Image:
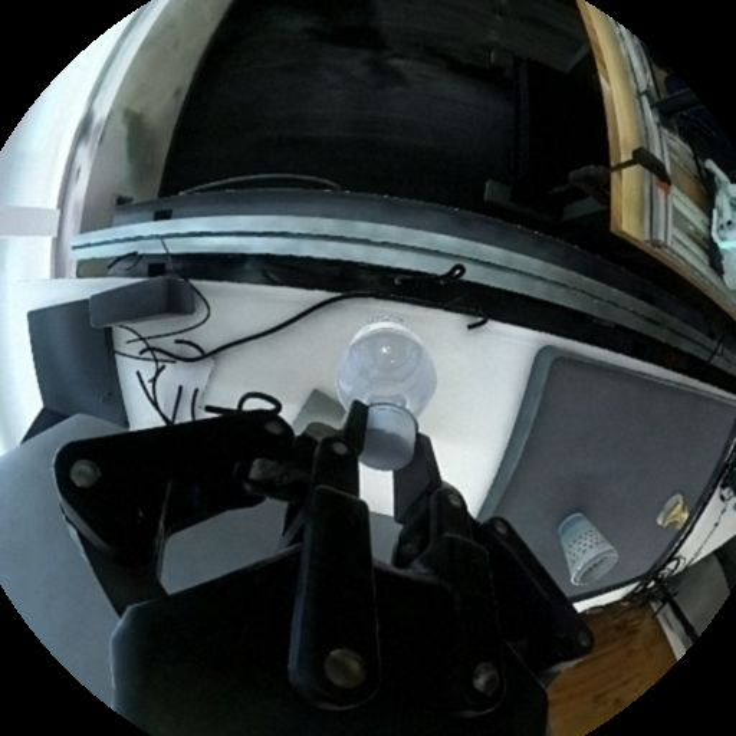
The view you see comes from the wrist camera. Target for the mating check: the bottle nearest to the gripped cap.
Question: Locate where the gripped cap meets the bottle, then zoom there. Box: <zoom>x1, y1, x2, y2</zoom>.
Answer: <zoom>300, 370, 450, 520</zoom>
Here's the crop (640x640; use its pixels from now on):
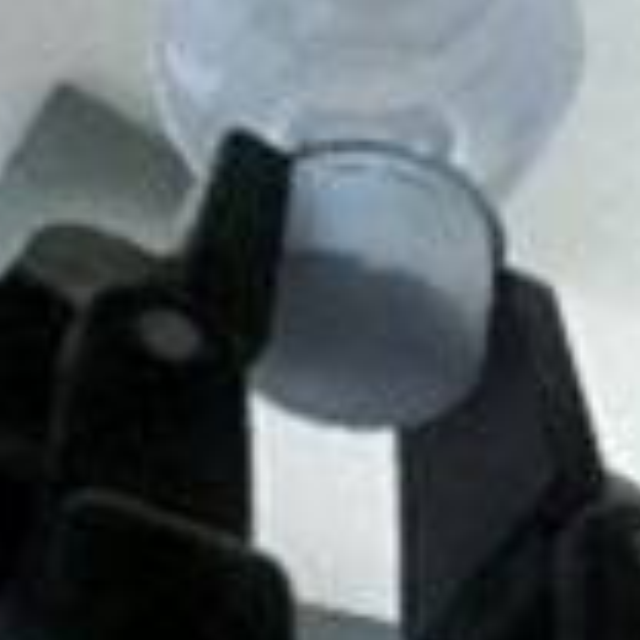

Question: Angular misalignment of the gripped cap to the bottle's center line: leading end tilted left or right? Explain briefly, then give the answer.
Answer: Leading end at (372, 235)
10 mm back along its center line: (355, 303)
If it were straight, that would be at (372, 281)
The difference has a component of 16.7 px left
At about 10.48 px/mm, that's 16.7 / 10.48 = 1.6 mm
Its rear end leans asin(1.6 / 10) = 9° that way, so its leading end points right
Answer: Right

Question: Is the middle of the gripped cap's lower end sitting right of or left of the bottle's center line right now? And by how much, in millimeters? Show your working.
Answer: Leading end at (372, 235), bottle at (368, 135)
Gap along the axis ≈ 31.6 mm
Pushed straight on, it lands at (370, 123)
Its miss has a component of 2.5 px right
Scale that way ≈ 7.96 px/mm
Offset = 2.5 / 7.96 = 0.3 mm
Answer: Right, 0.3 mm

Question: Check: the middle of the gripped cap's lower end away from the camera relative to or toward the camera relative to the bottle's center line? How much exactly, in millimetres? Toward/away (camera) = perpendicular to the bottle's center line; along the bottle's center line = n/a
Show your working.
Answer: Leading end at (372, 235), bottle at (368, 135)
Gap along the axis ≈ 31.6 mm
Pushed straight on, it lands at (370, 123)
Its miss has a component of 11.8 px toward the camera
Scale that way ≈ 7.31 px/mm
Offset = 11.8 / 7.31 = 1.6 mm
Answer: Toward, 1.6 mm

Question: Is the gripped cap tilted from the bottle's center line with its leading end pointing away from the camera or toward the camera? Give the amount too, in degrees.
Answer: Toward, 16°

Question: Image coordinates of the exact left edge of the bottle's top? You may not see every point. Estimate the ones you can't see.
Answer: (273, 136)

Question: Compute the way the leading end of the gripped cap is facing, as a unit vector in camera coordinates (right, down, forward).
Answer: [0.20, -0.52, 0.83]

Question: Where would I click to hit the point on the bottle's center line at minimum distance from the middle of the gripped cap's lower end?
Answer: (369, 248)

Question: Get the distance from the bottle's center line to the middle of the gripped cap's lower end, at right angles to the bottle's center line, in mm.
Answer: 1.6 mm
